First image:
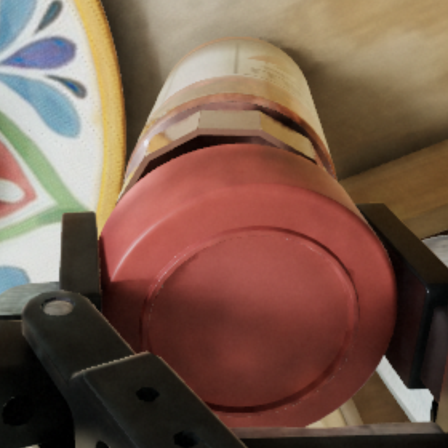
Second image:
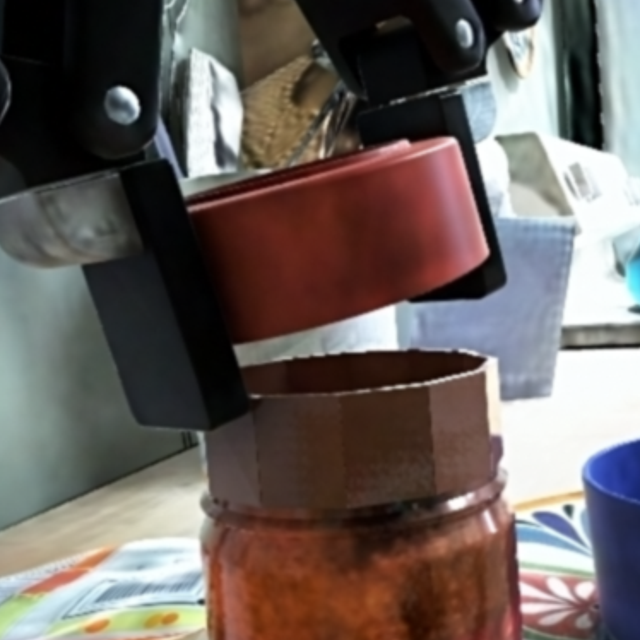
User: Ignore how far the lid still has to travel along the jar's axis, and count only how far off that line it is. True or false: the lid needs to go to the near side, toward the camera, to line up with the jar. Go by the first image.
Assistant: True

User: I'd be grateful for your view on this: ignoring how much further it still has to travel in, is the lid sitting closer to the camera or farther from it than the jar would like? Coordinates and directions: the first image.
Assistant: farther

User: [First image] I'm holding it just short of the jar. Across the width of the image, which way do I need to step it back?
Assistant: To the left.

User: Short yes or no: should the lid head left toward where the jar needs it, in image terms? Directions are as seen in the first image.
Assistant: Yes

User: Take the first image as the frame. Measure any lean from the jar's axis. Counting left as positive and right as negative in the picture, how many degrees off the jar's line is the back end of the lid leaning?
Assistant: -11°

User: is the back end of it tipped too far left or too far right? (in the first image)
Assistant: right

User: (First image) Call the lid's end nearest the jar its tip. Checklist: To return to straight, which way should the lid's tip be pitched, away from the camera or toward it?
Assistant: The tip should be pitched 3° away from the camera.
